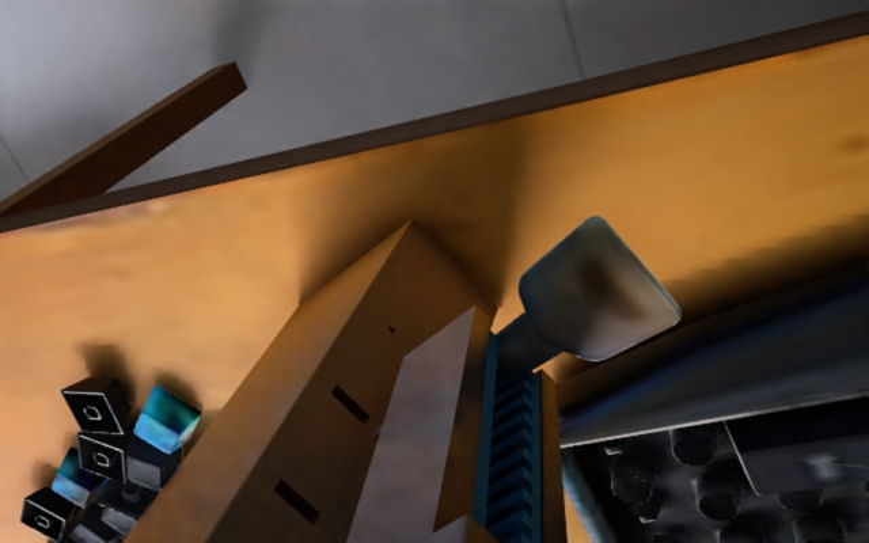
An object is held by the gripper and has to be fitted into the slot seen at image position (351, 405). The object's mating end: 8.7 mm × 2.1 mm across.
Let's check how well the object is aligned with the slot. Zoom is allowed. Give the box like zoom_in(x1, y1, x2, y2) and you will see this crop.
zoom_in(220, 313, 450, 543)
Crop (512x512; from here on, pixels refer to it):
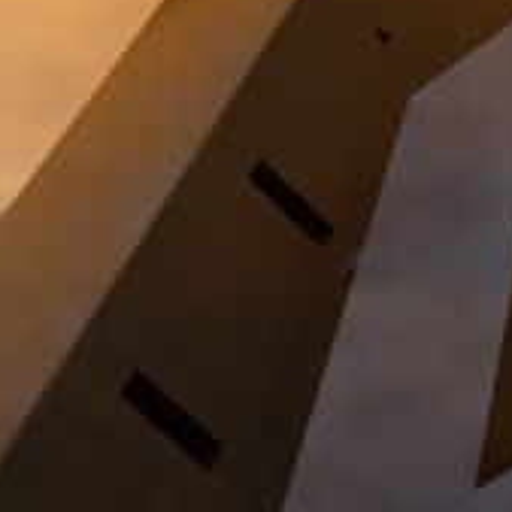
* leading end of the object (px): (364, 288)
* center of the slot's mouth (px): (292, 204)
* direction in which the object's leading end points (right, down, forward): [-0.69, 0.55, 0.47]
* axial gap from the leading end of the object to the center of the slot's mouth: 4.0 mm
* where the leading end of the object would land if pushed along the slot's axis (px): (333, 305)
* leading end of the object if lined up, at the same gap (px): (321, 186)

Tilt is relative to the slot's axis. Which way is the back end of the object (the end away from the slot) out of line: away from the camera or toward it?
Away from the camera

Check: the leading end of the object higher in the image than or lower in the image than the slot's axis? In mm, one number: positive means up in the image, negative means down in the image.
-9.1

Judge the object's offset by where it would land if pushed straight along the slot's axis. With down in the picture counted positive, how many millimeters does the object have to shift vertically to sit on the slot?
-9.1 mm

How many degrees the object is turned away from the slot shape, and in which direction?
5° counterclockwise

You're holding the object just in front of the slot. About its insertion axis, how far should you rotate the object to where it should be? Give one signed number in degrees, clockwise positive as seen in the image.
+5°
